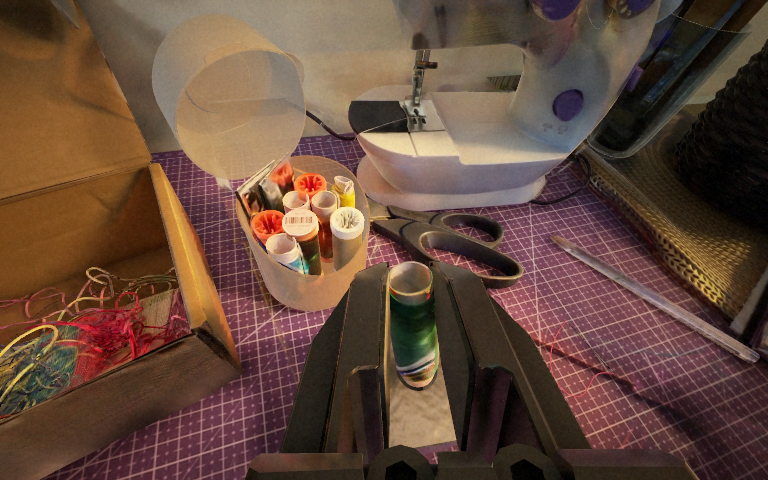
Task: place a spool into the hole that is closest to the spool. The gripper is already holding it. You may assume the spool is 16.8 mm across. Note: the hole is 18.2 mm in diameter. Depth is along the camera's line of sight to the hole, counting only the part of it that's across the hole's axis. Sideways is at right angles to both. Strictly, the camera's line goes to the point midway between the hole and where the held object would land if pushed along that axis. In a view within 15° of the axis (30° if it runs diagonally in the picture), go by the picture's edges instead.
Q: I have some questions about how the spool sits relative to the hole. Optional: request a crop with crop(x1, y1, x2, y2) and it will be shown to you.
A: crop(330, 250, 530, 450)
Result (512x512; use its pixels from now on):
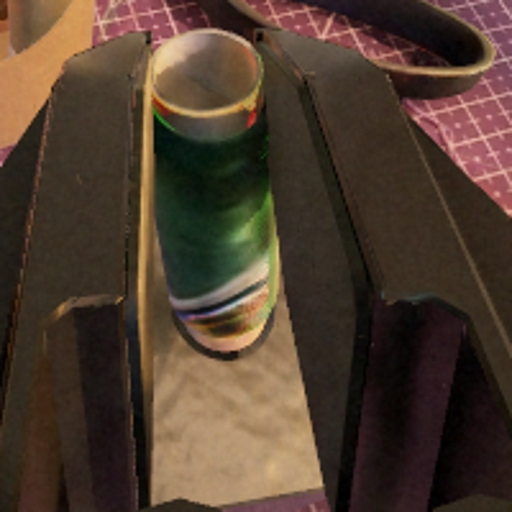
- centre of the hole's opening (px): (222, 303)
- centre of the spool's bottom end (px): (224, 310)
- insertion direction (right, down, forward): [-0.09, 0.60, 0.79]
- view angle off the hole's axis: 19 degrees
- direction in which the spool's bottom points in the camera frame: [0.11, 0.75, 0.65]
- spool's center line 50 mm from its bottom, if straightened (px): (302, 180)
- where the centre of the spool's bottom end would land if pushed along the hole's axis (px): (213, 327)

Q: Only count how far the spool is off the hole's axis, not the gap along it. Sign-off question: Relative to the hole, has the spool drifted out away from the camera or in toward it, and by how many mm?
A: In toward the camera, 4.3 mm

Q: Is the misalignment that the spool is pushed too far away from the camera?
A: No

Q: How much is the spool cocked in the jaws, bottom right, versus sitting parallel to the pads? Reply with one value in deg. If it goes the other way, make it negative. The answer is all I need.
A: 4

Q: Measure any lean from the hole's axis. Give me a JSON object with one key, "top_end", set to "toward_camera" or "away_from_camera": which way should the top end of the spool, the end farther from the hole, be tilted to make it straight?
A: {"top_end": "toward_camera"}

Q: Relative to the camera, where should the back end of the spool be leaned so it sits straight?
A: Toward the camera

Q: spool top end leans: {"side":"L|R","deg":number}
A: {"side":"L","deg":16}
